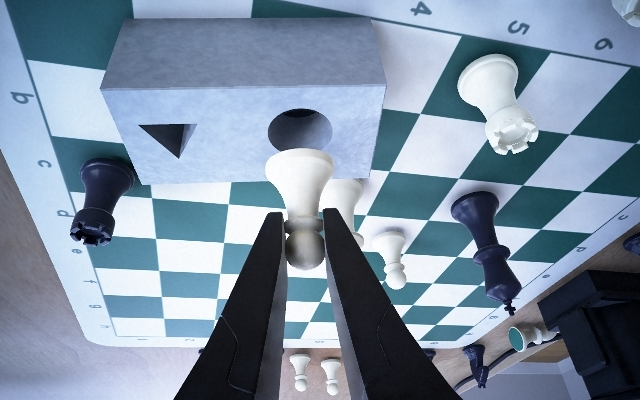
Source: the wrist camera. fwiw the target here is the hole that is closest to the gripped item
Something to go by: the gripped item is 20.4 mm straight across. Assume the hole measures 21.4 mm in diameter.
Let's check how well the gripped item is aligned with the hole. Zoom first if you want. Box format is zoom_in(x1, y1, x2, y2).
zoom_in(120, 20, 420, 320)
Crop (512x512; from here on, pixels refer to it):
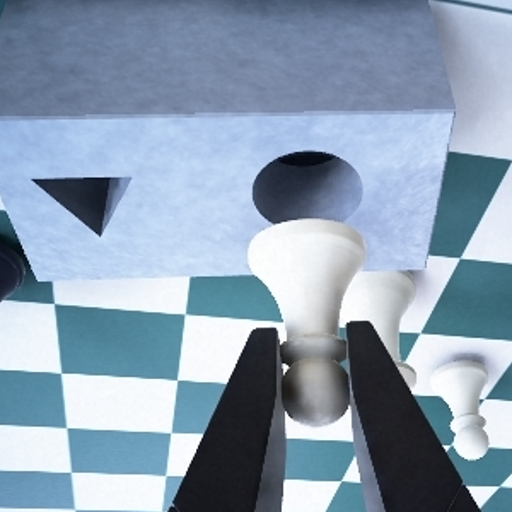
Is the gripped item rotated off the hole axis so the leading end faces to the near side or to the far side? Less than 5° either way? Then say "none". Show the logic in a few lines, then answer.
Leading end at [307, 245]
30 mm back along its center line: [317, 411]
If it were straight, that would be at [315, 392]
The difference has a component of 23.2 px to the far side
At about 3.27 px/mm, that's 23.2 / 3.27 = 7.1 mm
Its rear end leans asin(7.1 / 30) = 14° that way, so its leading end points to the near side
Final answer: Near side
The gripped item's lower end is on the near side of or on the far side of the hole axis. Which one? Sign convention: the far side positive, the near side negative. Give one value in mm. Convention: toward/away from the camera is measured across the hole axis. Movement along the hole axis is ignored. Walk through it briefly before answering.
Leading end at [307, 245], hole at [307, 193]
Gap along the axis ≈ 17.1 mm
Pushed straight in, it lands at [303, 177]
Its miss has a component of 16.2 px to the near side
Scale that way ≈ 3.85 px/mm
Offset = 16.2 / 3.85 = 4.2 mm
Final answer: -4.2
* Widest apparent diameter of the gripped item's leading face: 117 px
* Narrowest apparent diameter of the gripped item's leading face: 56 px
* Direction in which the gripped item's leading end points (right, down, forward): [-0.07, -0.91, 0.40]
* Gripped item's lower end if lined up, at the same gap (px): [312, 260]
